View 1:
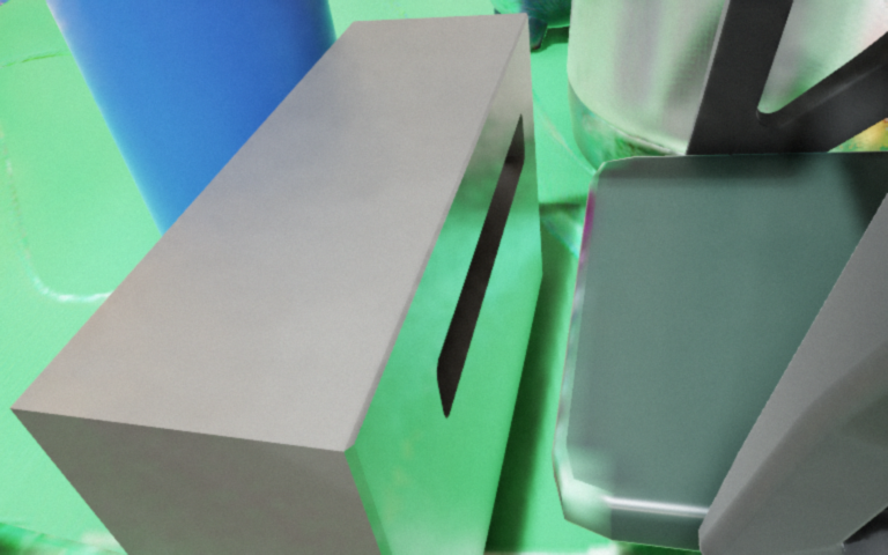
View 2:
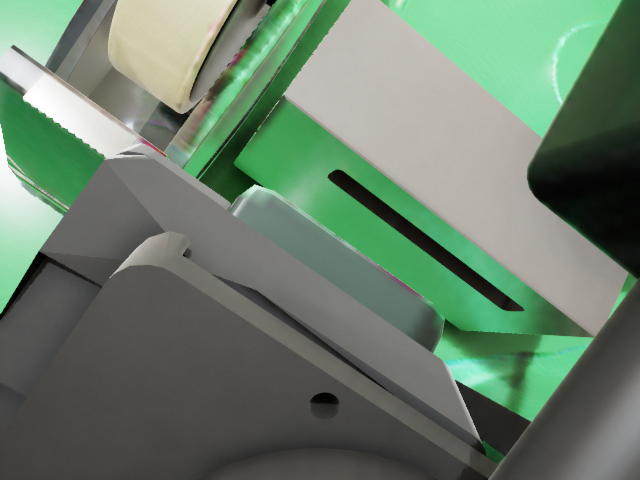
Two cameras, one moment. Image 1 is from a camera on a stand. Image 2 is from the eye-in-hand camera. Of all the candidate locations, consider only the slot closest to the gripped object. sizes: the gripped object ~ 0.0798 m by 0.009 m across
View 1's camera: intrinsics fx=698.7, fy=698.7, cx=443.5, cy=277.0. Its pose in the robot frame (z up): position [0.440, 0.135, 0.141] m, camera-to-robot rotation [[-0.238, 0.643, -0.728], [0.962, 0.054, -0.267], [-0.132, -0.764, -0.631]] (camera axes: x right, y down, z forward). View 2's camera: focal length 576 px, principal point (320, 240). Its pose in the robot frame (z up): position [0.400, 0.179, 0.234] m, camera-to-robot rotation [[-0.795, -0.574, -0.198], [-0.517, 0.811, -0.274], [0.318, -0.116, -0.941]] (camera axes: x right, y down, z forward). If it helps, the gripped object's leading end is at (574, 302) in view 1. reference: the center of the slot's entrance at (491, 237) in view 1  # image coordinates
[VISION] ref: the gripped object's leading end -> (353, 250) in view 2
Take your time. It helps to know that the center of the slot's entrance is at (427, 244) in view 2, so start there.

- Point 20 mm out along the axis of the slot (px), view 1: (592, 241)
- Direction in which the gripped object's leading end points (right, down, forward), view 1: [-0.96, -0.02, 0.28]
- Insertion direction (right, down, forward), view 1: [-0.96, -0.05, 0.27]
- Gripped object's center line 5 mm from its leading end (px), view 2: (345, 263)
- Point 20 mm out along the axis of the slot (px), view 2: (399, 293)
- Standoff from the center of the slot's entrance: 18.9 mm
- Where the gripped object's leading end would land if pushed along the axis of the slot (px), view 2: (381, 203)
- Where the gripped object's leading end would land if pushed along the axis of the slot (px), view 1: (463, 295)
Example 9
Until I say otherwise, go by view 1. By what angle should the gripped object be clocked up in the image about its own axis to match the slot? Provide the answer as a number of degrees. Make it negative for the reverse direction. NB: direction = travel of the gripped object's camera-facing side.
1
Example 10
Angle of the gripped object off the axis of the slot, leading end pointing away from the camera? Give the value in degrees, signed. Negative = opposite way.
1
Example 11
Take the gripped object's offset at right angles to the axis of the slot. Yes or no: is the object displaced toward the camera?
Yes
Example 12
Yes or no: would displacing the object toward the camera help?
No
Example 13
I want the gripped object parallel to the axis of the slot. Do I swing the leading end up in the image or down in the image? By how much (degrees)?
Up, 2°
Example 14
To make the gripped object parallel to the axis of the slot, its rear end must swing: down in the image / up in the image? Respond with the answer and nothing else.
Down
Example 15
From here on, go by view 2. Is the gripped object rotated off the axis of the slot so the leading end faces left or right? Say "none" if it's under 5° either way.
none
